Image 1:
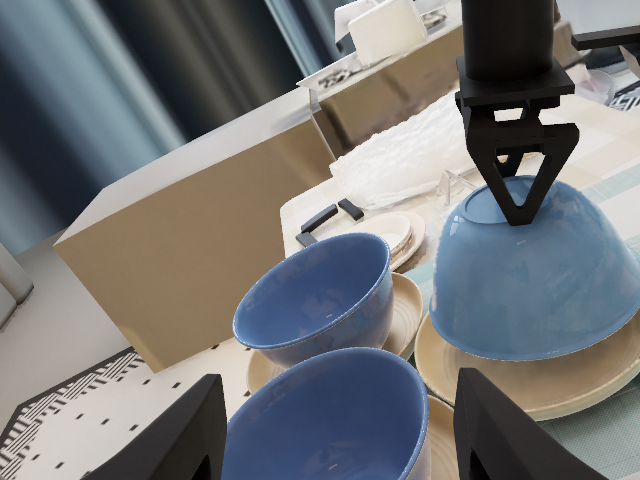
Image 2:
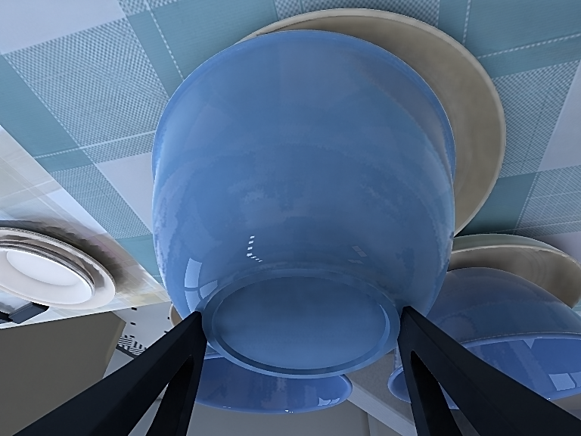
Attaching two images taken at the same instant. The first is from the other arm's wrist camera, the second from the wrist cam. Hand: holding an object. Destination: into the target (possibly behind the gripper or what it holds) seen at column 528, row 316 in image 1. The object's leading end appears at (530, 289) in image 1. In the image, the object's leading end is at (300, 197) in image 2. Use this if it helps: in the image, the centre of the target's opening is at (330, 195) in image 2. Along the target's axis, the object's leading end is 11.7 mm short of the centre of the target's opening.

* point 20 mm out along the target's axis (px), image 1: (519, 298)
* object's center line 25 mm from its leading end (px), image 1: (524, 264)
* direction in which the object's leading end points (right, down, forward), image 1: [0.36, 0.83, 0.43]
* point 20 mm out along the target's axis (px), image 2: (332, 218)
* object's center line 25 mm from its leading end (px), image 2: (300, 225)
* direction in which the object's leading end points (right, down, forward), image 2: [0.03, -0.62, 0.78]
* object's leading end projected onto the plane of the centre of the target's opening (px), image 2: (300, 185)
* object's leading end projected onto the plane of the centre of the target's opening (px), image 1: (535, 300)
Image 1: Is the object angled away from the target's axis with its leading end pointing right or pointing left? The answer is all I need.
left
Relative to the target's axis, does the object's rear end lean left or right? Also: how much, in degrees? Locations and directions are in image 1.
6° right
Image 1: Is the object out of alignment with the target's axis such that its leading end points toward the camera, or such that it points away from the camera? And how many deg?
1° away
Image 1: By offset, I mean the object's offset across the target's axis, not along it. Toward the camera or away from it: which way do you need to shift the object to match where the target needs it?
Toward
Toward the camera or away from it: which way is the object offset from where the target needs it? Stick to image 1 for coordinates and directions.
Away
